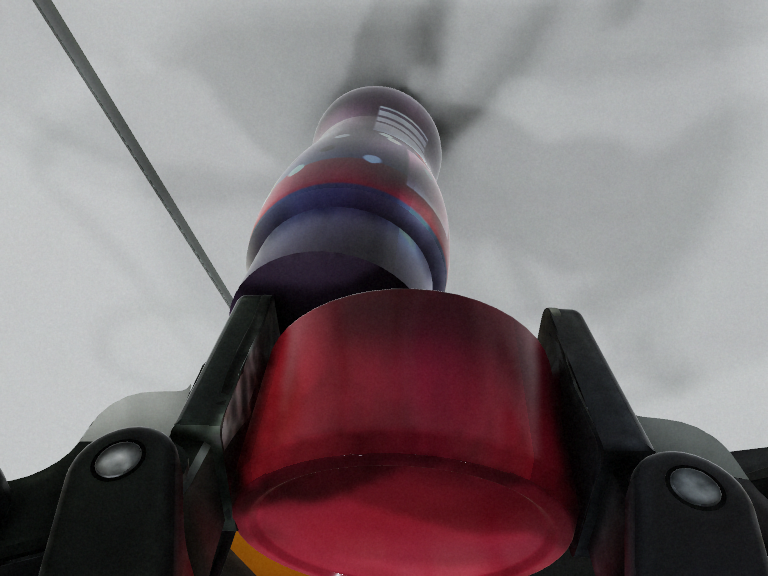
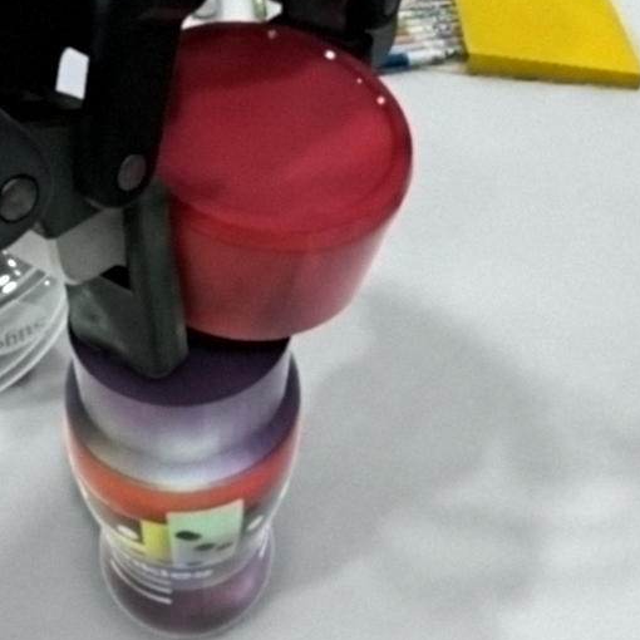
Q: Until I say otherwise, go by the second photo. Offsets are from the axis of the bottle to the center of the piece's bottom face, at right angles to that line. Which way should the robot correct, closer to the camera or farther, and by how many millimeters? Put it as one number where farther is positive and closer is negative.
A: -12.0 mm

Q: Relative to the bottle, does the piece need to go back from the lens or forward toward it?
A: Forward toward the lens, 12.0 mm.

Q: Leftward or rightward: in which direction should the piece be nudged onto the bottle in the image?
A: Leftward

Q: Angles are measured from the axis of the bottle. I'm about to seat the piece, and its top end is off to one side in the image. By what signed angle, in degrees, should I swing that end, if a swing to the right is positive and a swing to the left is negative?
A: -7°

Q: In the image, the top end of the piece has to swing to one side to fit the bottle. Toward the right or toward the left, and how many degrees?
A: Toward the left, 7°

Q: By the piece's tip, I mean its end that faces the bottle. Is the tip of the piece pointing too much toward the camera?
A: No

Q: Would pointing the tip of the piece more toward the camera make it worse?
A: No
